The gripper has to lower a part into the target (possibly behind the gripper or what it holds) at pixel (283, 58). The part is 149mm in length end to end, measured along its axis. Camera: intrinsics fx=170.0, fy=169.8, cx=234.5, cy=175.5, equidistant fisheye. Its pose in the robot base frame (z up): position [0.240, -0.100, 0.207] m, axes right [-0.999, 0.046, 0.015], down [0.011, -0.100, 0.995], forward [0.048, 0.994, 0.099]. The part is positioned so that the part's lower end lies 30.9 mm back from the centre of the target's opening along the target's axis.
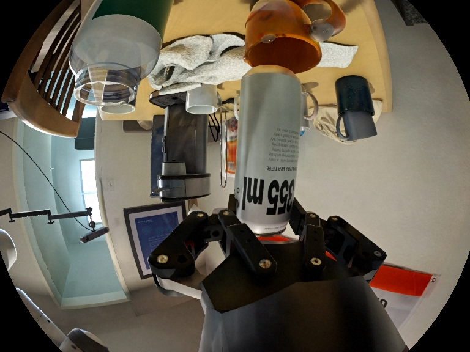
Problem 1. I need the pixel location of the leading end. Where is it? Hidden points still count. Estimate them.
[271, 74]

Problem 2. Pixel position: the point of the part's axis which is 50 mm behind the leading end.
[269, 123]

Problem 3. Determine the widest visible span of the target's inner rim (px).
71 px

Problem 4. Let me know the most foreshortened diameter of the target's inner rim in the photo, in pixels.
37 px

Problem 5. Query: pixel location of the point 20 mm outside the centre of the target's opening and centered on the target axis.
[285, 73]

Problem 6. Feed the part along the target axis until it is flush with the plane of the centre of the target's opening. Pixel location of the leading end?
[268, 50]

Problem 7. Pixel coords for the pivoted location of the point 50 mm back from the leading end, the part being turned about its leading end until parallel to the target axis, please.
[274, 123]

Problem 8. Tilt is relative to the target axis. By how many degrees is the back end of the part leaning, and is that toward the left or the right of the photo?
5°, toward the left.

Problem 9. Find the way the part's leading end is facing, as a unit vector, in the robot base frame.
[-0.08, -0.07, -0.99]

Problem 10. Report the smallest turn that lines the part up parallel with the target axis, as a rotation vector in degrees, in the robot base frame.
[4, -5, 0]

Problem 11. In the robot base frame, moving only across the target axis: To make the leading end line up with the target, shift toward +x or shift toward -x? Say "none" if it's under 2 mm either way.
-x

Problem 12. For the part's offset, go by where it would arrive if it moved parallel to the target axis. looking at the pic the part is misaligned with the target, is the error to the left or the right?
to the left

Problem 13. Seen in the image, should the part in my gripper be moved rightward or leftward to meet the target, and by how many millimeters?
Rightward, 15.1 mm

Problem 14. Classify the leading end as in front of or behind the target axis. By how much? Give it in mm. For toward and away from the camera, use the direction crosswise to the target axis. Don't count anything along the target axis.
in front, 17.9 mm

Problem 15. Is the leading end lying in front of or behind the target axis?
in front

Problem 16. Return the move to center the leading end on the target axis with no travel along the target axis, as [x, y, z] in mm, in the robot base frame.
[-18.9, 13.8, 0.0]

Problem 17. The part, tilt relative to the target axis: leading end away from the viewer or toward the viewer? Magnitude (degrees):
toward, 3 degrees
